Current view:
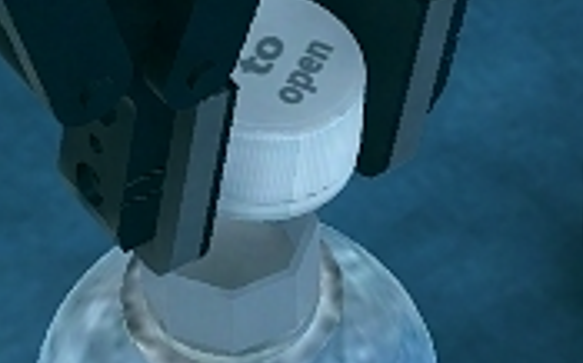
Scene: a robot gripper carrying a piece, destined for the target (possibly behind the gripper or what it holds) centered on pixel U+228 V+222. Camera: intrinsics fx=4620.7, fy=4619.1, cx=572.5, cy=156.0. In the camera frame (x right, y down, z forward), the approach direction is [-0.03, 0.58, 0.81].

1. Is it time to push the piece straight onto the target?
No. Swing the piece's rear end 9° to the left and 8° toward the viewer, pivoting on its leading end. Move the piece 3 mm to the left and 4 mm toward the viewer. Then slide it straight on.
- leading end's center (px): (246, 140)
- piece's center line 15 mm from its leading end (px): (260, 65)
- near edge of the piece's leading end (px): (253, 222)
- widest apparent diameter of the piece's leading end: 223 px
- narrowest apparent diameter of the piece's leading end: 159 px
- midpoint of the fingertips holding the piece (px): (250, 146)
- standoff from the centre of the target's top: 15 mm
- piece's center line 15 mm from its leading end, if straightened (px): (244, 76)
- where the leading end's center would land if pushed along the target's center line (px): (249, 200)
